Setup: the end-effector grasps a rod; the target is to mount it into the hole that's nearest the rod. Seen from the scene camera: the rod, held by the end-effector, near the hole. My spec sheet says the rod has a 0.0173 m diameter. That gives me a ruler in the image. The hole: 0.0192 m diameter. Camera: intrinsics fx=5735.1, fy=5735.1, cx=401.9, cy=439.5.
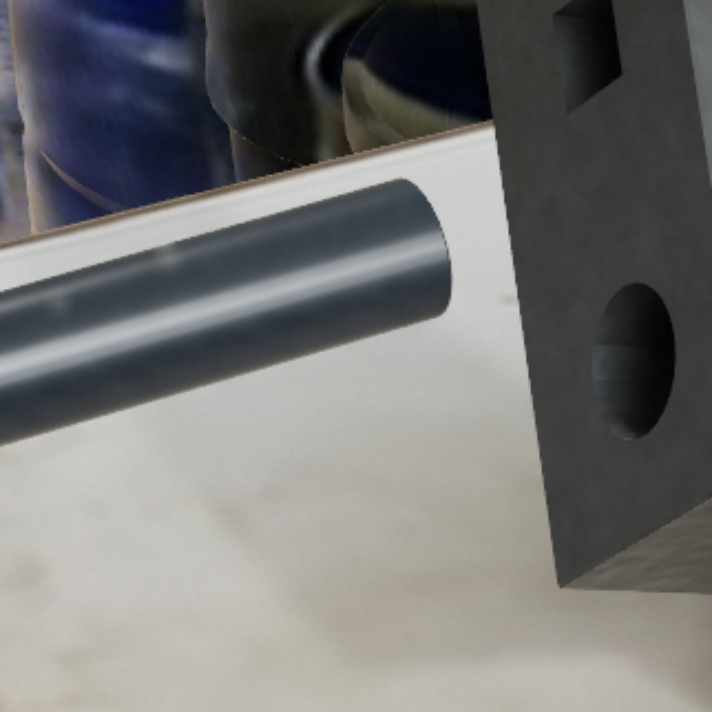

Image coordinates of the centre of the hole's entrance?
(633, 361)
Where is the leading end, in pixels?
(418, 247)
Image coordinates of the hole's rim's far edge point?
(592, 358)
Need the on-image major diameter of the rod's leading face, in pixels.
145 px
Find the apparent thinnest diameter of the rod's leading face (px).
58 px
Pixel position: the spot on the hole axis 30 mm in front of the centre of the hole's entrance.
(420, 348)
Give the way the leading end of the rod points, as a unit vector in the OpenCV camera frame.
[0.88, -0.27, 0.39]
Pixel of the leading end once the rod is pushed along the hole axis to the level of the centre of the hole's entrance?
(633, 262)
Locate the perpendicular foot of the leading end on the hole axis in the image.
(417, 348)
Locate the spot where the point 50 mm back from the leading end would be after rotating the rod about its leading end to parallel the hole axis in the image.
(42, 221)
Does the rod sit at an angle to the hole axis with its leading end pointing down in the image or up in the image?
up
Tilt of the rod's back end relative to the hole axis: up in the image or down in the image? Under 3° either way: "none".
down
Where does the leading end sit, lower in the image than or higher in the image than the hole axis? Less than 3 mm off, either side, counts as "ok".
higher
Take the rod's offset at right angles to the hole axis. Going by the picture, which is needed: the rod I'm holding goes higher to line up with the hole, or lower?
lower
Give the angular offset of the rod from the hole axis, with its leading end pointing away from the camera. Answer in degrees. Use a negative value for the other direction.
-5
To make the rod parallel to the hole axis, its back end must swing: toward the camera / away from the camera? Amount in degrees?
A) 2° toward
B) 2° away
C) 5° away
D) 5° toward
D
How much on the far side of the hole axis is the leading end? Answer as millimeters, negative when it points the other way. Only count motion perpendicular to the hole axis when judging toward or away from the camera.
1
